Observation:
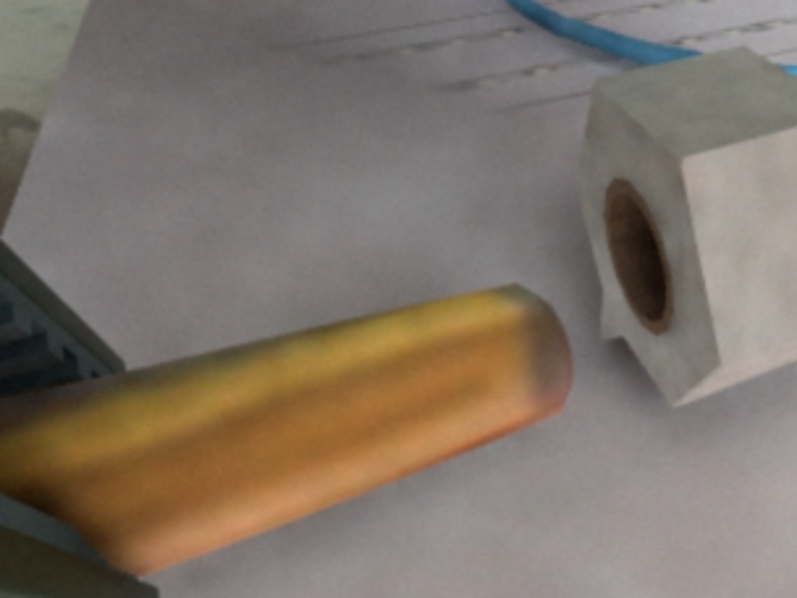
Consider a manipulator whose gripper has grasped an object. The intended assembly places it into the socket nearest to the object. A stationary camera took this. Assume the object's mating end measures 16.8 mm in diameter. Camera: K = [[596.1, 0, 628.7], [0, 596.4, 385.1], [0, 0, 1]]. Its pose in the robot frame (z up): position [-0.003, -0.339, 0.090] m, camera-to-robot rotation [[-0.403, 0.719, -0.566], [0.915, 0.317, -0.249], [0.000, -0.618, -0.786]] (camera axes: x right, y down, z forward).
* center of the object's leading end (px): (557, 346)
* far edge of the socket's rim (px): (617, 268)
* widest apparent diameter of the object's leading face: 114 px
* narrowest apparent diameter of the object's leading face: 32 px
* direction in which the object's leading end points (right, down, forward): [0.89, -0.28, 0.37]
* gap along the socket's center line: 15.1 mm
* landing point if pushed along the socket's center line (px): (671, 307)
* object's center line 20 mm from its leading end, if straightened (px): (385, 404)
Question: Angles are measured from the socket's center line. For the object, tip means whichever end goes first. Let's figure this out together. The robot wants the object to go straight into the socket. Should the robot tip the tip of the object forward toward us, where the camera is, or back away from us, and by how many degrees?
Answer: Forward toward us, 6 degrees.
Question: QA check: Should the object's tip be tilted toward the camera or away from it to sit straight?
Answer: The tip should be tilted 6° toward the camera.
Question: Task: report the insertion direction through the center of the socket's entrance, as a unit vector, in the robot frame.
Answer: [-0.76, 0.66, 0.00]
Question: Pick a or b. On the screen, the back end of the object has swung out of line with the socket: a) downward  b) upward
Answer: b
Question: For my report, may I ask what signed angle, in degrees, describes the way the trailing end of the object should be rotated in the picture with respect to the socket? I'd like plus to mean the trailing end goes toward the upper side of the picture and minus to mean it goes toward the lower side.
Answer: -4°
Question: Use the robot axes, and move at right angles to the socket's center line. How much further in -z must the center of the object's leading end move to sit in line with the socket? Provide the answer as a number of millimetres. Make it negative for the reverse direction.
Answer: 0.0
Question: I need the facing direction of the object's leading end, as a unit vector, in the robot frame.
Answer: [-0.77, 0.63, -0.12]
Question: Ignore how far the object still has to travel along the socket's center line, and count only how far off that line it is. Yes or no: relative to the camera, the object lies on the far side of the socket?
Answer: No
